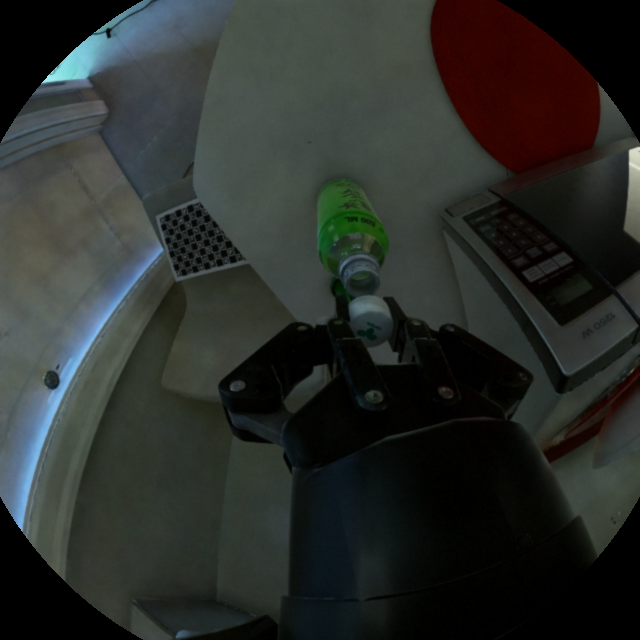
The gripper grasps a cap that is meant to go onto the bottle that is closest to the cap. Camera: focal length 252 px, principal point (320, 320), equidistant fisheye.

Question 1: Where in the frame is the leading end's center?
(366, 313)
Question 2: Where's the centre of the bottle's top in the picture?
(362, 285)
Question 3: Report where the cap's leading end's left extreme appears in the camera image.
(344, 318)
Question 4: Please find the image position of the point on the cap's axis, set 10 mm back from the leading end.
(368, 323)
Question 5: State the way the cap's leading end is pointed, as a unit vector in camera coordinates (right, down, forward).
[0.01, -0.61, 0.79]
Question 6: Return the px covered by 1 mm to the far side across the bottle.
1.1
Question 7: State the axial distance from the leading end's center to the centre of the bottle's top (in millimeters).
26.1
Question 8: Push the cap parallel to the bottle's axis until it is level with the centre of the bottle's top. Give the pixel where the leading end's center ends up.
(361, 289)
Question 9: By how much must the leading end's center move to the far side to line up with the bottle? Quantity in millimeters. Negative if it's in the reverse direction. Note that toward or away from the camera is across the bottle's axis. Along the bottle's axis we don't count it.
-3.7
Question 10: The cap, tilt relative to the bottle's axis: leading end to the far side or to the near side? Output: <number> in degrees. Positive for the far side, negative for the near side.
6.4
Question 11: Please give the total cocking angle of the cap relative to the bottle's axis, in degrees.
6.4
